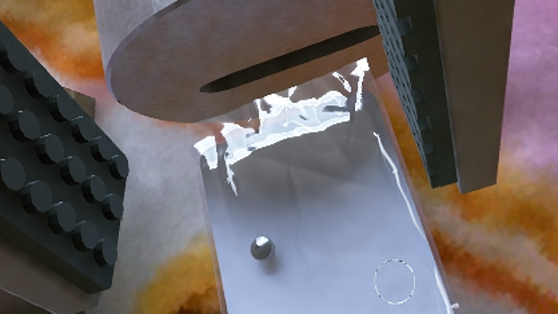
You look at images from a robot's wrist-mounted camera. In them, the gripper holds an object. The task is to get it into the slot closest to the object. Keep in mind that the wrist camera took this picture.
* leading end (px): [275, 91]
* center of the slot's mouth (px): [291, 60]
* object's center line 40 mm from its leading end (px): [332, 303]
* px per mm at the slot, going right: 5.0
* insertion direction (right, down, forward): [-0.30, -0.90, 0.32]
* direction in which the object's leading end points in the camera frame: [-0.30, -0.86, 0.42]
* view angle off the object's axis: 64 degrees
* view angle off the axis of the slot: 67 degrees

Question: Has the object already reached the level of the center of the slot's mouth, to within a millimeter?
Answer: no
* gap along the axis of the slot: 5 mm
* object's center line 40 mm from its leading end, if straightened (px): [332, 303]
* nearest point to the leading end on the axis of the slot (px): [298, 84]
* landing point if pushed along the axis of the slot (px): [269, 66]

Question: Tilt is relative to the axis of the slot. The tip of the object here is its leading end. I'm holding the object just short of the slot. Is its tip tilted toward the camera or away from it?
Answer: Away from the camera.

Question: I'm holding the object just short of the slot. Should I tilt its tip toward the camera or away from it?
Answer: Toward the camera.

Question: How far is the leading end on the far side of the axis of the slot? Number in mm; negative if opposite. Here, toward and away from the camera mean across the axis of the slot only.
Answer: 0
